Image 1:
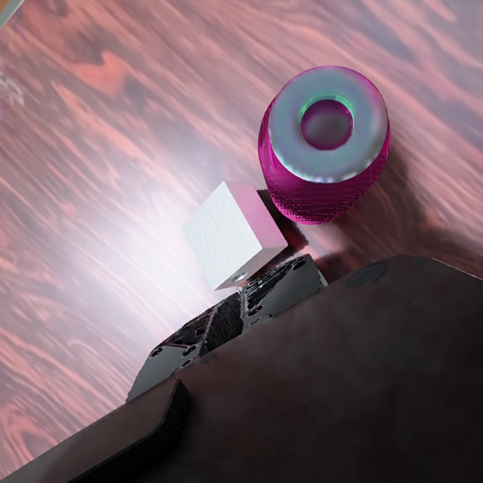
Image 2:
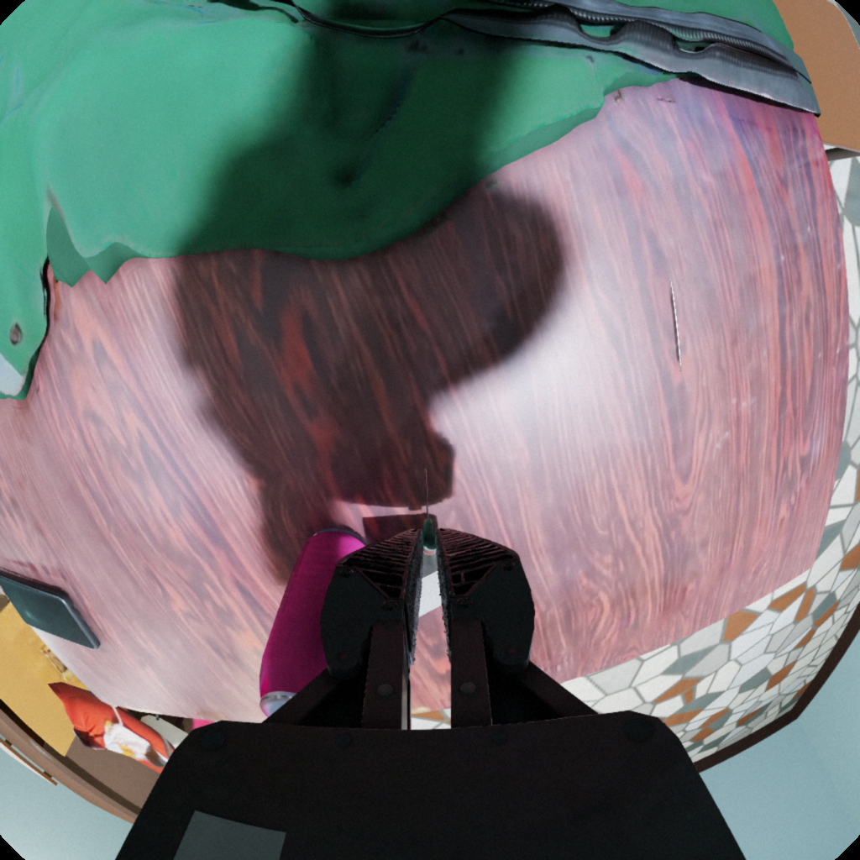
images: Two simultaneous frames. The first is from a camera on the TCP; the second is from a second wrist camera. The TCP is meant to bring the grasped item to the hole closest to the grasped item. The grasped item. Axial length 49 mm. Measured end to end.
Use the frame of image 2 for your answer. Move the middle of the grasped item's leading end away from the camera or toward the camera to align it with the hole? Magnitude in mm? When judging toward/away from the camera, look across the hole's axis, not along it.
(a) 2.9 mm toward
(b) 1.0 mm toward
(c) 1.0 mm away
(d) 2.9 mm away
a
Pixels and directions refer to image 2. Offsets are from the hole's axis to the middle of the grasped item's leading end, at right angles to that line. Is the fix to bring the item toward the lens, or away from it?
Toward the lens, 2.9 mm.
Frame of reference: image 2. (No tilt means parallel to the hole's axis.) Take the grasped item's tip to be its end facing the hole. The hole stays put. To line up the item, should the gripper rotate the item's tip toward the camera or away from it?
Rotate the tip 2° away from the camera.
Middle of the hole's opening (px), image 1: [239, 277]
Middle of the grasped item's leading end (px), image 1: [242, 284]
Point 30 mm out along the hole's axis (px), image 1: [271, 338]
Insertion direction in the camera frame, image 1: [-0.46, -0.83, 0.33]
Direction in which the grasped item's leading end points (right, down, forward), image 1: [-0.48, -0.82, 0.30]
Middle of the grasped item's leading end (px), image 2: [429, 549]
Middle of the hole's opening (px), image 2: [428, 557]
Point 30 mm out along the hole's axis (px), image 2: [426, 515]
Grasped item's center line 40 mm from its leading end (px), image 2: [425, 486]
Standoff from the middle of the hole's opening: 2.9 mm
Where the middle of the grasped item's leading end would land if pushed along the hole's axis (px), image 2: [430, 552]
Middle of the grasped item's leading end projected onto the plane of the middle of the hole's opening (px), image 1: [239, 279]
